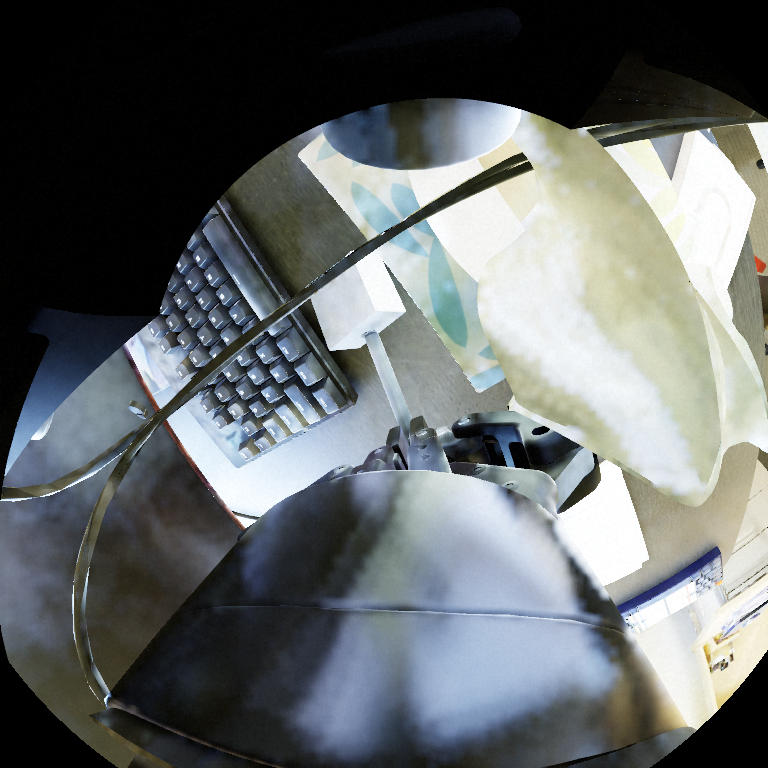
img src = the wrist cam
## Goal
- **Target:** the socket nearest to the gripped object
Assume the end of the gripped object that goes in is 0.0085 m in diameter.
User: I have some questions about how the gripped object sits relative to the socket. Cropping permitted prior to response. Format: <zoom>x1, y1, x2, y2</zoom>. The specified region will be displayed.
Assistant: <zoom>310, 300, 410, 400</zoom>
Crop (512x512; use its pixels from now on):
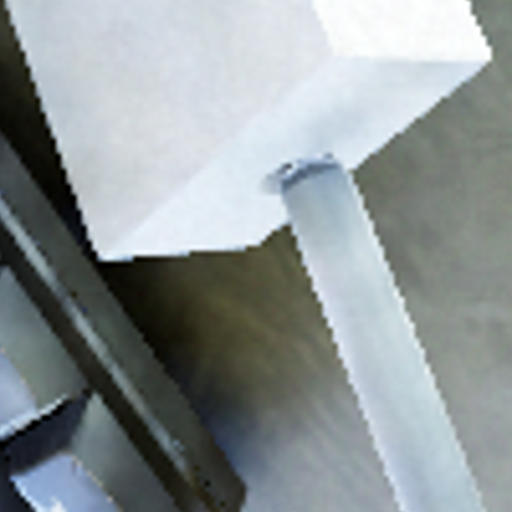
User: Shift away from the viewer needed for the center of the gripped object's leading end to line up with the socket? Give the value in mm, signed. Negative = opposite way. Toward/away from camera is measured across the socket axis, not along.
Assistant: 9.0
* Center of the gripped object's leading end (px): (304, 159)
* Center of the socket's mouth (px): (295, 174)
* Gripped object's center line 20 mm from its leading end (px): (366, 315)
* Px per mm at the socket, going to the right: 8.3
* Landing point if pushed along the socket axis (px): (299, 145)
